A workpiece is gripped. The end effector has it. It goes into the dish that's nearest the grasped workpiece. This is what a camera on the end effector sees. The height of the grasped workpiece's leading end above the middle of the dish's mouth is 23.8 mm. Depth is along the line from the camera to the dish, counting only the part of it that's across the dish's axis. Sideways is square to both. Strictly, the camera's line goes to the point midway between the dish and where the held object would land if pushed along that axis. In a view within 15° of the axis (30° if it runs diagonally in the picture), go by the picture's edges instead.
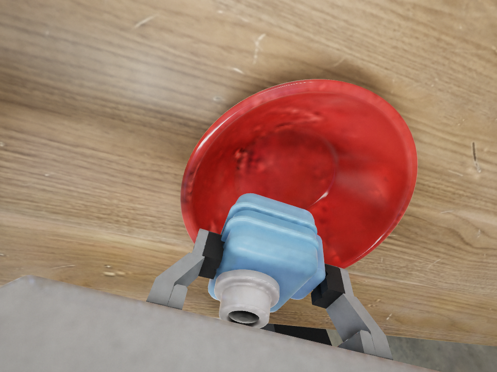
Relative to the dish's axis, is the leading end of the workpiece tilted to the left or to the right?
right
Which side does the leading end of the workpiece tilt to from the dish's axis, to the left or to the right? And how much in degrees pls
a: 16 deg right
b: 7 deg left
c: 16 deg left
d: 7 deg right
a
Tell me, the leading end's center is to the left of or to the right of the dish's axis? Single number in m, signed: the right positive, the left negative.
-0.0302
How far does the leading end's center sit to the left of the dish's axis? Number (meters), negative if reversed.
0.0302
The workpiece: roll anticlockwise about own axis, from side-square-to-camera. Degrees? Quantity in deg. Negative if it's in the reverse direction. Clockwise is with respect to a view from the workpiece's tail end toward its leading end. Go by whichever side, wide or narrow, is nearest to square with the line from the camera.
-17
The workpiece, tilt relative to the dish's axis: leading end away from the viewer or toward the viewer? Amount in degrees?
toward, 7 deg
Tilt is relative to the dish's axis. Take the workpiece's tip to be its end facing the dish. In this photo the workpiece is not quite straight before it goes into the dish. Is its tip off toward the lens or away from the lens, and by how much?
Toward the lens, 7°
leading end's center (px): (262, 230)
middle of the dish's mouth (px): (302, 205)
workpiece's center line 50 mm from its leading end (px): (254, 314)
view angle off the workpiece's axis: 52 deg
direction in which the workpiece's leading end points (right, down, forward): [0.11, -0.67, 0.74]
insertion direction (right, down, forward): [-0.11, -0.50, 0.86]
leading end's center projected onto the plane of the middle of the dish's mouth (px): (256, 208)
